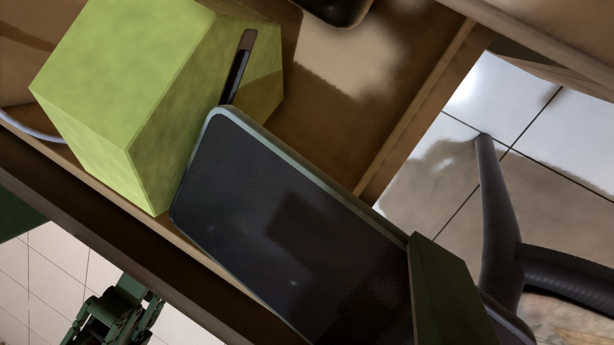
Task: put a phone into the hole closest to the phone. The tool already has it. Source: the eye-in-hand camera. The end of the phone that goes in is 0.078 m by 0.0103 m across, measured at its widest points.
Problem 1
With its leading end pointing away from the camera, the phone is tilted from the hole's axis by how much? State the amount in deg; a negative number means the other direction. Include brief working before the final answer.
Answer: If it were straight, the phone would be seen about 66° from end-on
It's seen about 64° from end-on
Its rear end leans 66 - 64 = 2° closer to the camera, so its leading end points farther from the camera
Answer: 2
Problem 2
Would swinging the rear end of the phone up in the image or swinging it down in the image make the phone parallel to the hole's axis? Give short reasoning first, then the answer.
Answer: Leading end at (192, 161)
50 mm back along its center line: (265, 221)
If it were straight, that would be at (272, 213)
The difference has a component of 9.4 px down in the image
At about 2.03 px/mm, that's 9.4 / 2.03 = 4.6 mm
Its rear end leans asin(4.6 / 50) = 5° that way, so its leading end points up in the image
Answer: Up
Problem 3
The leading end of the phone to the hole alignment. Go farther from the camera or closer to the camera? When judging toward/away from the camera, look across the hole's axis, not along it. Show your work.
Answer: Leading end at (192, 161), hole at (219, 119)
Gap along the axis ≈ 2.2 mm
Pushed straight in, it lands at (188, 159)
Its miss has a component of 3.4 px closer to the camera
Scale that way ≈ 0.81 px/mm
Offset = 3.4 / 0.81 = 4.2 mm
Answer: Farther
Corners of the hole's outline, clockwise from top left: (238, 49), (250, 49), (205, 173), (192, 181)
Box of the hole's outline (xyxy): [192, 49, 250, 181]
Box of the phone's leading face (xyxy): [165, 104, 222, 212]
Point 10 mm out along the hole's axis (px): (234, 129)
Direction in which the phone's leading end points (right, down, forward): [-0.79, -0.59, 0.17]
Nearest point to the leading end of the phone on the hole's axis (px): (222, 121)
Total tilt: 6 deg
